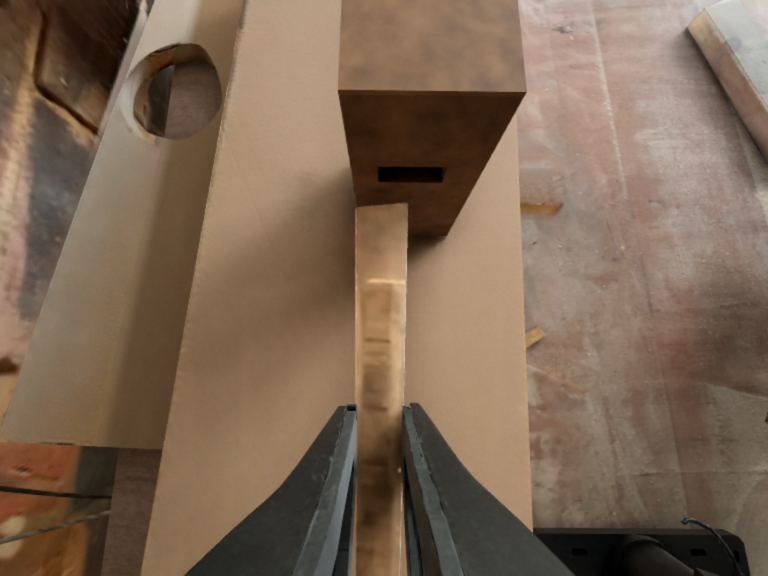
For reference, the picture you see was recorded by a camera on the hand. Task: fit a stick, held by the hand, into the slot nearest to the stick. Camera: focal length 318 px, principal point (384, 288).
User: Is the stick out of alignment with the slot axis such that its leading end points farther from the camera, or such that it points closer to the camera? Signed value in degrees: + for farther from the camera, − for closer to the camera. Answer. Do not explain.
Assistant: -6
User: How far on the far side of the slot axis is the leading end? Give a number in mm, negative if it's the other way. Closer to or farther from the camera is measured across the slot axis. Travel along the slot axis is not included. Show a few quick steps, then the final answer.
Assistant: Leading end at (382, 204), slot at (411, 175)
Gap along the axis ≈ 9.4 mm
Pushed straight in, it lands at (382, 177)
Its miss has a component of 2.0 px farther from the camera
Scale that way ≈ 1.71 px/mm
Offset = 2.0 / 1.71 = 1.2 mm
So: +1.2
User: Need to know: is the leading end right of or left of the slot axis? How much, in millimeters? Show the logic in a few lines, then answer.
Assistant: Leading end at (382, 204), slot at (411, 175)
Gap along the axis ≈ 9.4 mm
Pushed straight in, it lands at (382, 177)
Its miss has a component of 28.5 px left
Scale that way ≈ 3.12 px/mm
Offset = 28.5 / 3.12 = 9.1 mm
So: left, 9.1 mm
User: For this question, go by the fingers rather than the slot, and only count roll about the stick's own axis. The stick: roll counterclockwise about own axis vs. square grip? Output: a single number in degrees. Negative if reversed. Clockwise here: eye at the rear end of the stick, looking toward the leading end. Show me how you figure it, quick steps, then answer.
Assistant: Across its leading end, its midline runs from (357, 204) to (407, 204)
Square in the fingers, that would run from (357, 204) to (407, 204)
So it's rolled about 0°
So: 0
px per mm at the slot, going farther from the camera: 1.7
